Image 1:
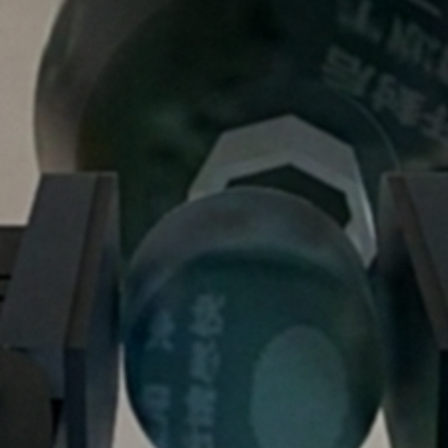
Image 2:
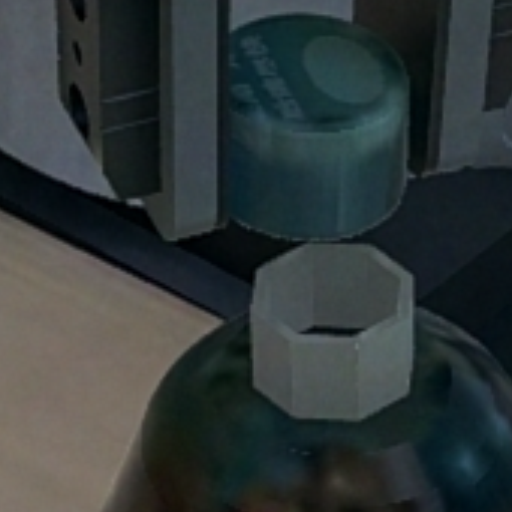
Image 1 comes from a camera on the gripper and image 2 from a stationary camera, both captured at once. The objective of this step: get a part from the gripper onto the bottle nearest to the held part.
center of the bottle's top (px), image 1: (280, 240)
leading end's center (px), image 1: (247, 308)
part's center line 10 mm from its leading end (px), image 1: (252, 354)
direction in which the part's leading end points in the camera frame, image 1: [0.00, -0.26, 0.97]
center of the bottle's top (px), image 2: (331, 292)
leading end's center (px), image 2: (303, 180)
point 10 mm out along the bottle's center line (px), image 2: (329, 226)
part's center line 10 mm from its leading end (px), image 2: (306, 109)
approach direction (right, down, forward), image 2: [0.05, 0.73, 0.68]
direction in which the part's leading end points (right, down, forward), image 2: [-0.01, 0.74, 0.67]
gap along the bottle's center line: 18 mm
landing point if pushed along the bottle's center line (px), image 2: (307, 299)
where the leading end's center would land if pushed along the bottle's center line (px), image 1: (250, 239)

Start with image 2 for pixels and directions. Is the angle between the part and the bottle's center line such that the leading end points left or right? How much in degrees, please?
3° left

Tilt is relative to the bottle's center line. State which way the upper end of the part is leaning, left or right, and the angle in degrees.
Right, 3 degrees

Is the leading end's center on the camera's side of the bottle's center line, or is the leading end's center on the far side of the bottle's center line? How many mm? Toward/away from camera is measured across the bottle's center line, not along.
1 mm to the camera's side

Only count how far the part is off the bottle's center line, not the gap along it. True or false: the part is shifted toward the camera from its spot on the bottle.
True
